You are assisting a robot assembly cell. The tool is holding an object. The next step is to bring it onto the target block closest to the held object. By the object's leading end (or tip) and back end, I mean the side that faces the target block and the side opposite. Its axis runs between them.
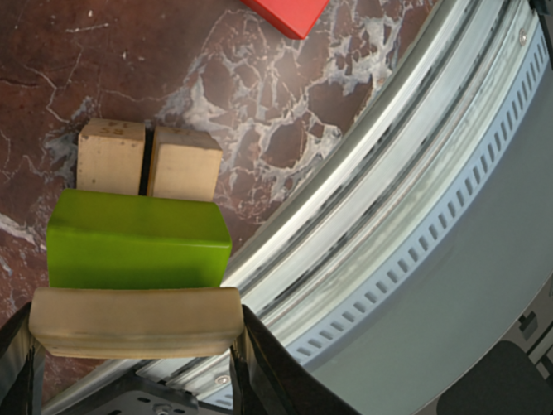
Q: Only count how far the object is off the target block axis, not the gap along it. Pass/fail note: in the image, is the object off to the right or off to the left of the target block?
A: Off to the right

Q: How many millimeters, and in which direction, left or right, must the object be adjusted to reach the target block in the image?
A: 0.7 mm, left

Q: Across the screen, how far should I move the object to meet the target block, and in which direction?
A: 0.7 mm to the left

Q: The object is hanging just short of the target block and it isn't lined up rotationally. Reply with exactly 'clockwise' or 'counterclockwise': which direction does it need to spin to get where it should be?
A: clockwise

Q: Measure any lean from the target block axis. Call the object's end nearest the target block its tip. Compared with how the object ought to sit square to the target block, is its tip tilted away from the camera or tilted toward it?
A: Toward it

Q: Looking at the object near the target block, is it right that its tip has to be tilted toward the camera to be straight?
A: No

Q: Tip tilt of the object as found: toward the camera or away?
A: As found, the tip is tilted 22° toward the camera.

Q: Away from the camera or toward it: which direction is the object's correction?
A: Toward the camera.

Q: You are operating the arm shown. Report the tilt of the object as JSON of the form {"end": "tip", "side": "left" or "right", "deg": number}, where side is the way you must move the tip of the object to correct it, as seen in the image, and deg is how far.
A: {"end": "tip", "side": "right", "deg": 2}

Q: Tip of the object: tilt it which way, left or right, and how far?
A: 2° to the right
